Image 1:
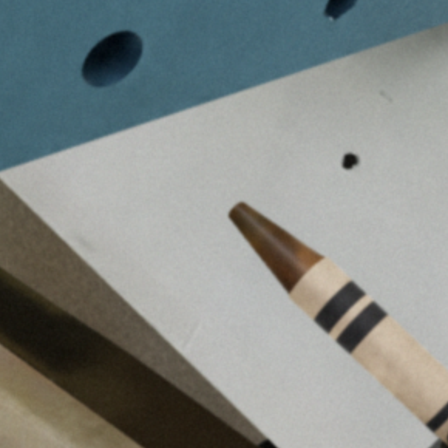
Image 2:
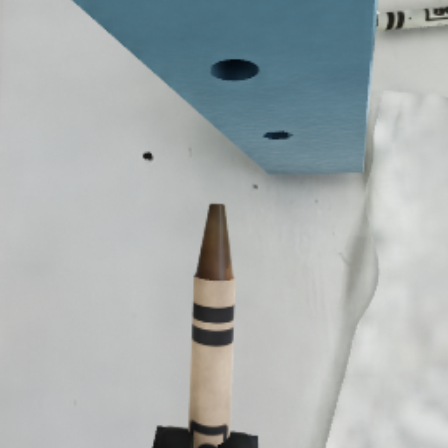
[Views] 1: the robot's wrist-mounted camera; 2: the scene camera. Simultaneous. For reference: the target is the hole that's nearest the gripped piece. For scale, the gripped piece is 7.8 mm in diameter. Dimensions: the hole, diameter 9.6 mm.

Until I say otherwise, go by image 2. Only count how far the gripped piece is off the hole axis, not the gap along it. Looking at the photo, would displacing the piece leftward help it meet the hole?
No
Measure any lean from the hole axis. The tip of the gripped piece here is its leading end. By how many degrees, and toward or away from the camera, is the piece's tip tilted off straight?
7.2 degrees, toward the camera.
